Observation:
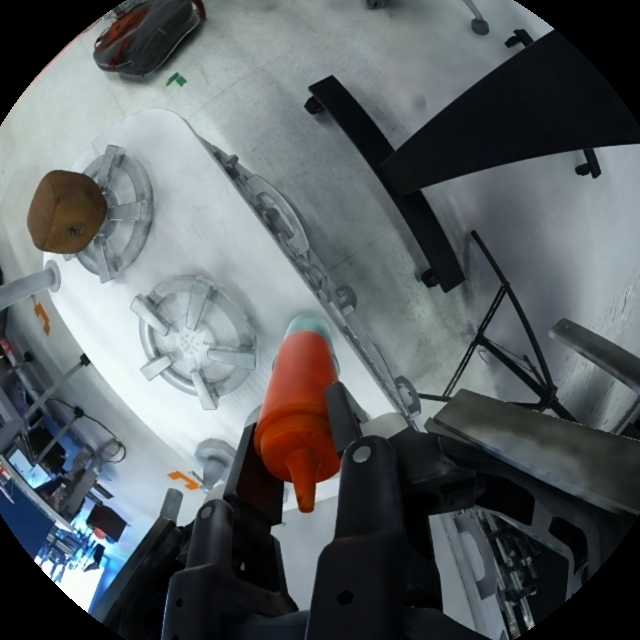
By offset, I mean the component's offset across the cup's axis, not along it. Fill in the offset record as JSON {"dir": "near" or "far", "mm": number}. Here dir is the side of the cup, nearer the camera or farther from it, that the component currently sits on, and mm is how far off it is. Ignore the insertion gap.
{"dir": "near", "mm": 17.0}

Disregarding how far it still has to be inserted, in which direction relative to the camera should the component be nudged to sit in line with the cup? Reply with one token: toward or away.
away

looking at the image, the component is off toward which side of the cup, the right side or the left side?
the left side

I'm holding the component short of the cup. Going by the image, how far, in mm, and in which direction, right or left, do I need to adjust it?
1.4 mm, right

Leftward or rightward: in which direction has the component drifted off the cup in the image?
Leftward

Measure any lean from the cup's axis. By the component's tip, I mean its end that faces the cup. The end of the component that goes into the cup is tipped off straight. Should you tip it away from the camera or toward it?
toward

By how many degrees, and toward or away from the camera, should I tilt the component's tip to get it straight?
6.1 degrees, toward the camera.

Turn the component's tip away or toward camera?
toward

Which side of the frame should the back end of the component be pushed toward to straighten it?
Left

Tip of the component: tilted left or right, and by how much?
Left by 1.5°

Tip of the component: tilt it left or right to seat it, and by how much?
Right by 1.5°
